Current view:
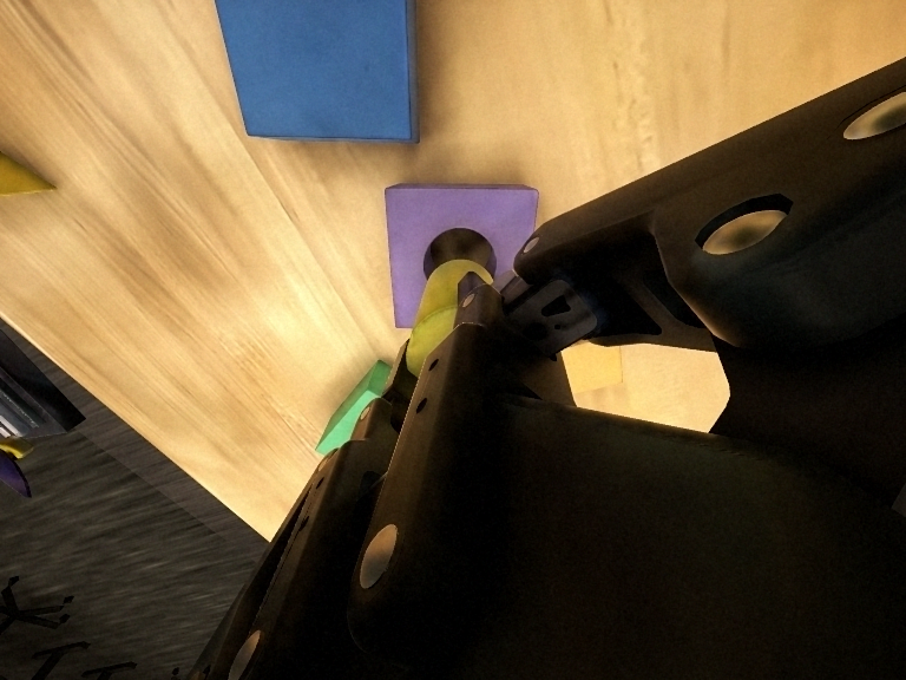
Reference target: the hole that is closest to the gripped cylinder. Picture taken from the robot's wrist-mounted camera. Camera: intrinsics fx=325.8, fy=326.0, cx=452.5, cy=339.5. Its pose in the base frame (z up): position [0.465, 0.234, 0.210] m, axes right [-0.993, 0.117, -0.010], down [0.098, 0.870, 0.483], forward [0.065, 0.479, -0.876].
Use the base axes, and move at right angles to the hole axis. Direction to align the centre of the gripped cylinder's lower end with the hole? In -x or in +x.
-x
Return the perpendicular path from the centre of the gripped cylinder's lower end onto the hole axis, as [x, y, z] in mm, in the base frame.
[-1.4, -14.1, 0.0]
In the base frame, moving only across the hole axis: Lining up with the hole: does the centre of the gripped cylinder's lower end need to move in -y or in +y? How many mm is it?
-y, 14.1 mm
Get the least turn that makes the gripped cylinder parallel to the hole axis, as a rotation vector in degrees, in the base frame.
[-4, 0, 0]
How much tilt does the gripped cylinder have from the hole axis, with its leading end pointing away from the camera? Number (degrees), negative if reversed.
4
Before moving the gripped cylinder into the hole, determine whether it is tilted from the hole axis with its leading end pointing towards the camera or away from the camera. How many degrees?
Away, 4°
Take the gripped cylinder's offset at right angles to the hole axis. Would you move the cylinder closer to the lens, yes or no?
Yes
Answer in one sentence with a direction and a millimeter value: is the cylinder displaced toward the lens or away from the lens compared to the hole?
It is displaced 14.1 mm away from the lens.
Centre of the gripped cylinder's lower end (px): (460, 294)
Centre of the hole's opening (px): (460, 266)
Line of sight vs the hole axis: 16°
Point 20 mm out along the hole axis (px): (460, 277)
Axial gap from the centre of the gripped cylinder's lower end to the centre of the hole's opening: 5.6 mm
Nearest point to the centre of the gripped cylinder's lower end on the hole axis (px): (460, 269)
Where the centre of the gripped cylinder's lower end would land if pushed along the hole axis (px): (460, 291)
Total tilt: 4°
